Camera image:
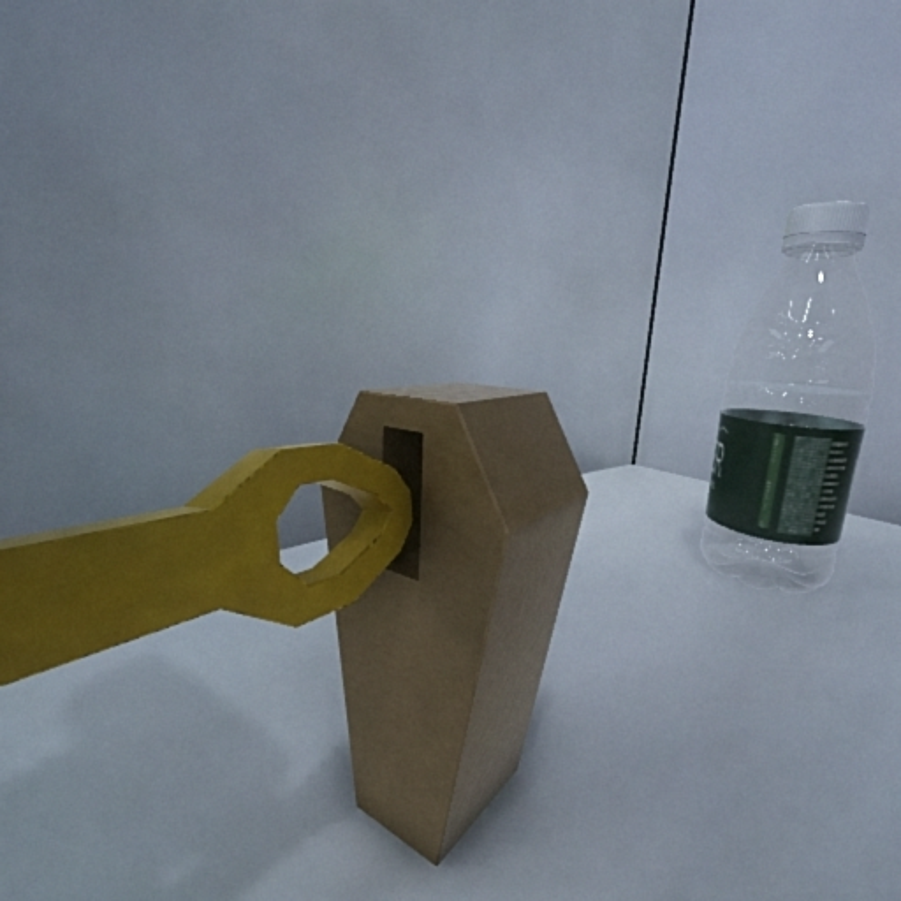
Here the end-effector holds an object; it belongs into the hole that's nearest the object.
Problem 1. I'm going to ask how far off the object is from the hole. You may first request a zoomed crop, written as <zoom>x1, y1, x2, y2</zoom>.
<zoom>0, 250, 530, 780</zoom>
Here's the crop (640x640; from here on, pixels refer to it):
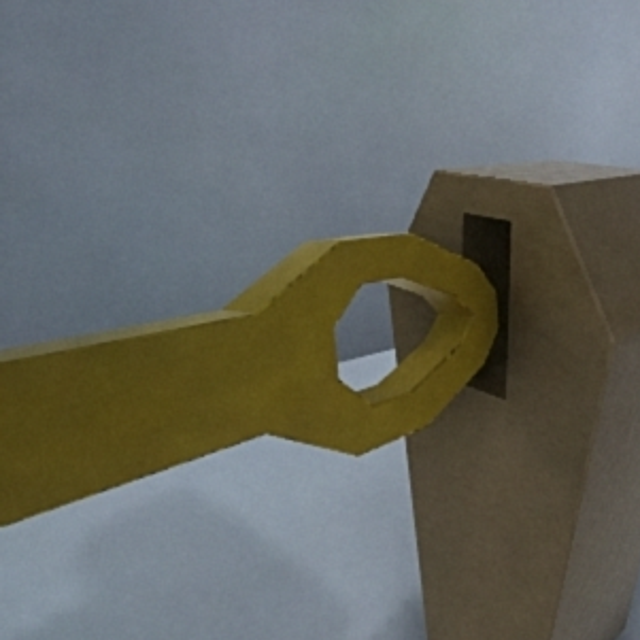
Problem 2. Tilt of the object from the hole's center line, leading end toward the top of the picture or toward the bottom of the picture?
down
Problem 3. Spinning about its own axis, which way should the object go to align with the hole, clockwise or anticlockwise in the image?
It should go clockwise.
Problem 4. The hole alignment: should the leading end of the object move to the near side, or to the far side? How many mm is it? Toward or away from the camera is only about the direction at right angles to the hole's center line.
near side, 0.3 mm
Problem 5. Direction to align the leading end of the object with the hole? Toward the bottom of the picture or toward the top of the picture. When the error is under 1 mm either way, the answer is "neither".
neither
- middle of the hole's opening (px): [484, 306]
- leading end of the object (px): [480, 308]
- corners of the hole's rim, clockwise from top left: [462, 212], [511, 221], [506, 400], [460, 383]
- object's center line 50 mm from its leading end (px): [161, 392]
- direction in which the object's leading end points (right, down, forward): [0.60, -0.10, 0.80]
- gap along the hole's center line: 0.8 mm
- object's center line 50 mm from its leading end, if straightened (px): [163, 413]
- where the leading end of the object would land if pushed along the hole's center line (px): [483, 307]
